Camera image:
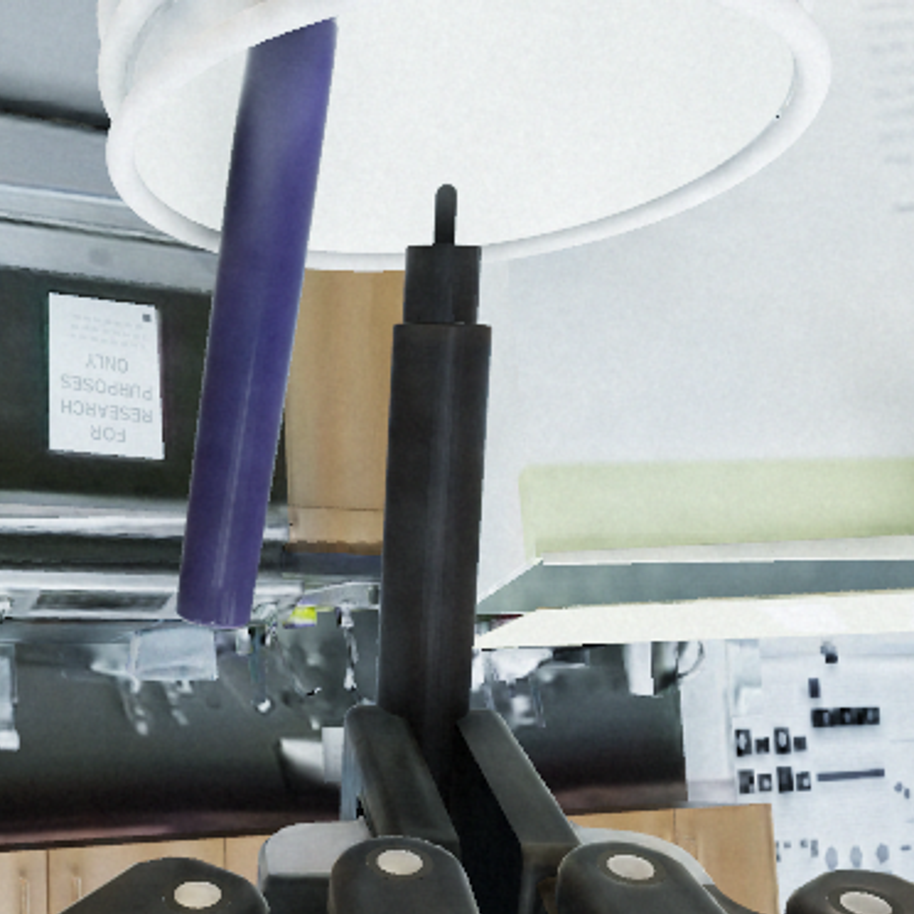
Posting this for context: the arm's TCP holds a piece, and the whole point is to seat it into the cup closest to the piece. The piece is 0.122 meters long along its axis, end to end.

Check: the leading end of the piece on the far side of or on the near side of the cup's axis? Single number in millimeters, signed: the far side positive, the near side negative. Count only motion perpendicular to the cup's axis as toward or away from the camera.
-4

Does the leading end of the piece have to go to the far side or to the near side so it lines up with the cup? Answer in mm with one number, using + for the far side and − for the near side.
+4

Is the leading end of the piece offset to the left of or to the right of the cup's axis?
left

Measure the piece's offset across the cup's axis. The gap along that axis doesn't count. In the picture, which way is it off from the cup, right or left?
left

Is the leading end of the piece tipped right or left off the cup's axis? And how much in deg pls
right, 7 deg

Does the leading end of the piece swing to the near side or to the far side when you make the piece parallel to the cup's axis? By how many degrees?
far side, 14 deg

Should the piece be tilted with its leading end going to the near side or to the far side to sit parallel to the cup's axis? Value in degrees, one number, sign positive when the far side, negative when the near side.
+14
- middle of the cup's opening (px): (453, 156)
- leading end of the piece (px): (447, 183)
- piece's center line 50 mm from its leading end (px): (424, 622)
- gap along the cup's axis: 5 mm
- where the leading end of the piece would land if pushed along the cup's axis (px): (444, 144)
